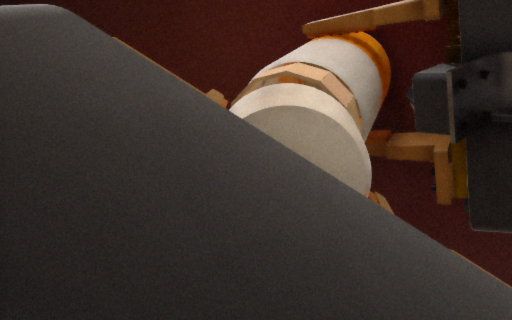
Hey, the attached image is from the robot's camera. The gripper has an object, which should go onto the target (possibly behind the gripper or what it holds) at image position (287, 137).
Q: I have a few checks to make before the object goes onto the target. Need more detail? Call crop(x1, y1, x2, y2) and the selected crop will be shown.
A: crop(200, 0, 490, 290)
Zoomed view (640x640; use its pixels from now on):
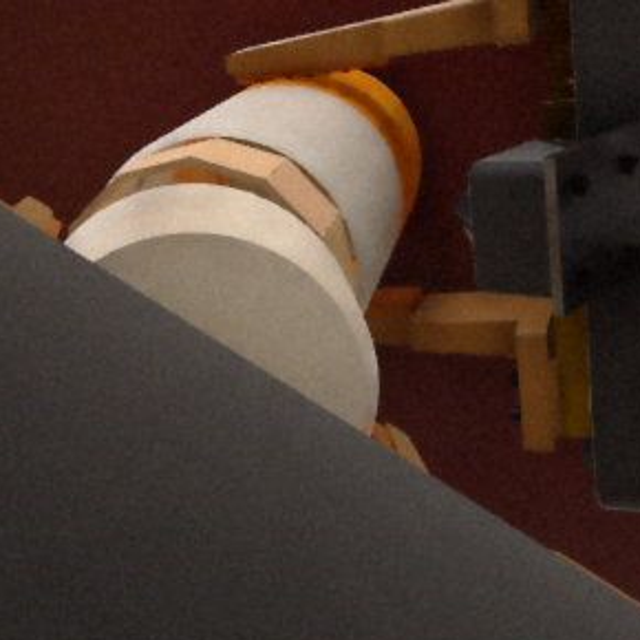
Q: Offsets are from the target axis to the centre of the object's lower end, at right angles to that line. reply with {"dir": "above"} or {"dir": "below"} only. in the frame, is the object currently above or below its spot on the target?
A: {"dir": "below"}
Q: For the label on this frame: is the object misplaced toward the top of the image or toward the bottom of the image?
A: Bottom
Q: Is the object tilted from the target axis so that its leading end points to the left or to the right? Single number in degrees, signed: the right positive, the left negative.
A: -15
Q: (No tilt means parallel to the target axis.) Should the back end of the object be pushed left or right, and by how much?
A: Left, 15°
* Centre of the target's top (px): [192, 303]
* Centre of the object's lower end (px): [192, 347]
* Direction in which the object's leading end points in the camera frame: [0.06, -0.33, 0.94]
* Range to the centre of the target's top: 19.6 cm
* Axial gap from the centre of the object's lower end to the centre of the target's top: 11 mm
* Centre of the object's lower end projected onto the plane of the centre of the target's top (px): [209, 326]
